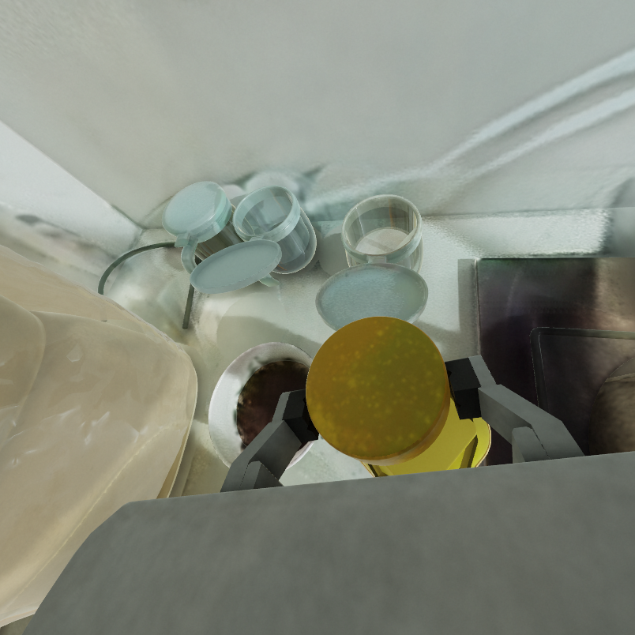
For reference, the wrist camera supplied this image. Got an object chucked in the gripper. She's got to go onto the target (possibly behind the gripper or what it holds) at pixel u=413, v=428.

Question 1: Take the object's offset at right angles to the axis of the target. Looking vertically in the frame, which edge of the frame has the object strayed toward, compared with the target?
The top edge
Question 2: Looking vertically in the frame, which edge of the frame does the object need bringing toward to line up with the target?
The bottom edge
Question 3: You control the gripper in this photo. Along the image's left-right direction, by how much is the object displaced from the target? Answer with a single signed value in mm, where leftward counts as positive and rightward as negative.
+13.5 mm
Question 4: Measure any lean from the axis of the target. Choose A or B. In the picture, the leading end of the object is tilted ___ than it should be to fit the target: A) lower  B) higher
A
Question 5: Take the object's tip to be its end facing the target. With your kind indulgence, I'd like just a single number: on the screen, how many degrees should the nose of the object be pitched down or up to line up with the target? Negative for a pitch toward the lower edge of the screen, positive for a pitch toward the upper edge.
+10°
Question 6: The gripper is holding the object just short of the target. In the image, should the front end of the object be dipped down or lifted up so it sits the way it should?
up
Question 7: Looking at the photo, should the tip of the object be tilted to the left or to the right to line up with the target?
To the left.
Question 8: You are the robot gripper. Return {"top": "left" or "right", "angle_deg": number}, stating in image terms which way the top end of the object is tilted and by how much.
{"top": "left", "angle_deg": 7}
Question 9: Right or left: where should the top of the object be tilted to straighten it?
right
